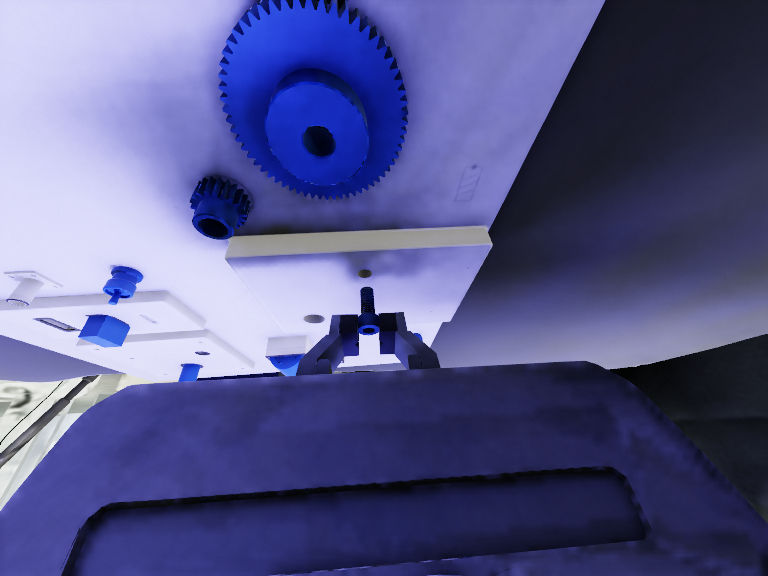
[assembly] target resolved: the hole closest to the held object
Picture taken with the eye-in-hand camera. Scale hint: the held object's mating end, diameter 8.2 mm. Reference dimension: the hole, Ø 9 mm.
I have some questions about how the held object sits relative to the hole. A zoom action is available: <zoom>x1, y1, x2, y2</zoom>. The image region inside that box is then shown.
<zoom>320, 260, 420, 360</zoom>
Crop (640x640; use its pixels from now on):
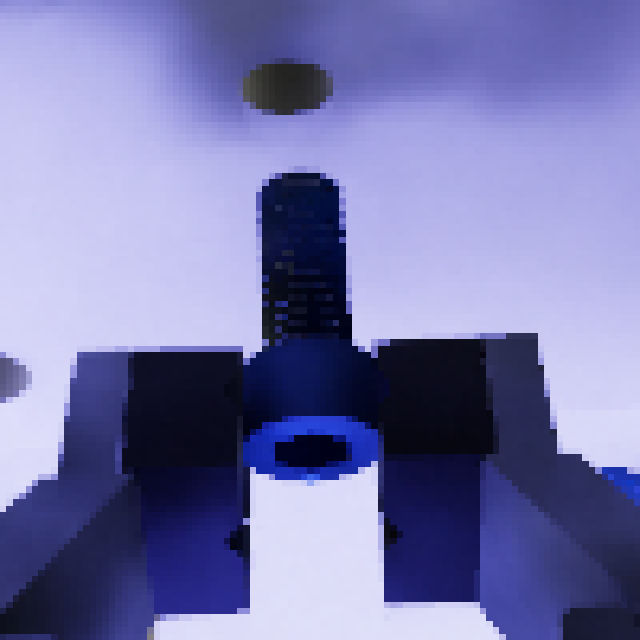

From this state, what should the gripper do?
Swing the held object's back end 4° farther from the camera, pivoting on its leading end. Shift the held object 0.7 mm left and 4.4 mm closer to the camera. Then slide it straight in.
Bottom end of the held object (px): (299, 191)
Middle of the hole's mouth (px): (287, 89)
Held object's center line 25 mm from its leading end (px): (309, 420)
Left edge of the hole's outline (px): (240, 91)
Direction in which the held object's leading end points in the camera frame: [-0.07, -0.81, 0.58]
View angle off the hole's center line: 54°
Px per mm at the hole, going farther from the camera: 5.9
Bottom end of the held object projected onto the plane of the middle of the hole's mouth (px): (295, 114)
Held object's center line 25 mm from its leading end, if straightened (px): (312, 428)
